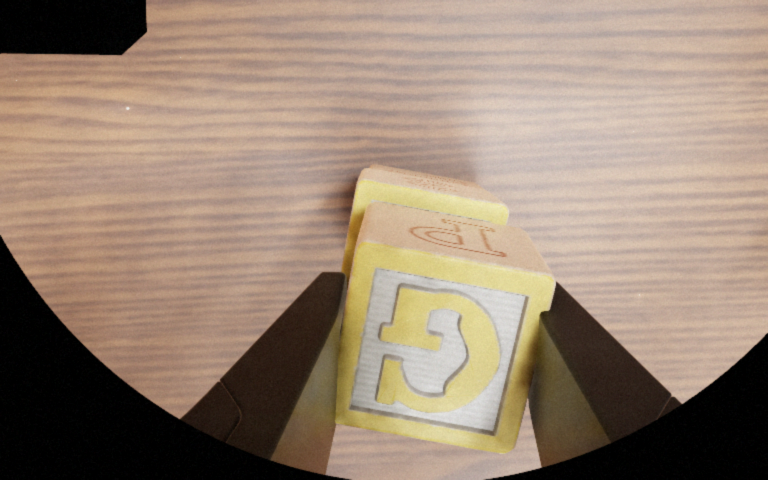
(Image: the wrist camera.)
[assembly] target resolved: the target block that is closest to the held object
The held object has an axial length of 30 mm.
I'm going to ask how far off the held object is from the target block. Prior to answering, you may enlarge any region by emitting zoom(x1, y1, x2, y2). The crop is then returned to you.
zoom(140, 30, 560, 450)
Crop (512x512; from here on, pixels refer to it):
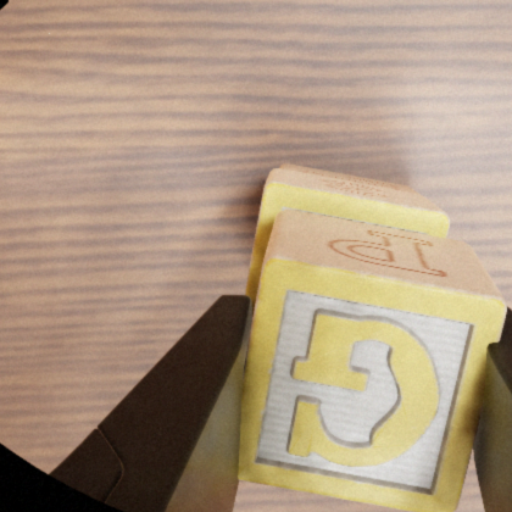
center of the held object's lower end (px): (356, 317)
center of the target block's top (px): (341, 288)
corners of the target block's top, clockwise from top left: (264, 177), (454, 212), (415, 395), (231, 362)
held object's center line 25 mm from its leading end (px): (361, 377)
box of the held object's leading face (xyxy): [244, 206, 473, 423]
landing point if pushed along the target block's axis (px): (354, 310)

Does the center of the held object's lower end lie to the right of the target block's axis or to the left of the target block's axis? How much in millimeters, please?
right, 2.1 mm

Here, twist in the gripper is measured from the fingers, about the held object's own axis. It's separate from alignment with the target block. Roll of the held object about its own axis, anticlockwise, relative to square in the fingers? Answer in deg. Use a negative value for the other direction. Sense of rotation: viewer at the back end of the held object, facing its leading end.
-9

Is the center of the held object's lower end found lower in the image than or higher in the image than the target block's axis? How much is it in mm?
lower, 3.6 mm

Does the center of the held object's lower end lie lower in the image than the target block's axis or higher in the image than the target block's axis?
lower

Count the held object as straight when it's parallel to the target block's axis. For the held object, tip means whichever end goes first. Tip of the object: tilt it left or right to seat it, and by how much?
Left by 2°

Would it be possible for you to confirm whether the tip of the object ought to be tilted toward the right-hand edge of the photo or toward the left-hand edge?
It ought to be tilted toward the left-hand edge.

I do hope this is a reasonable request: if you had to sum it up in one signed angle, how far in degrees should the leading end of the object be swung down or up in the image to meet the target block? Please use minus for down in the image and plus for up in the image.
-5°
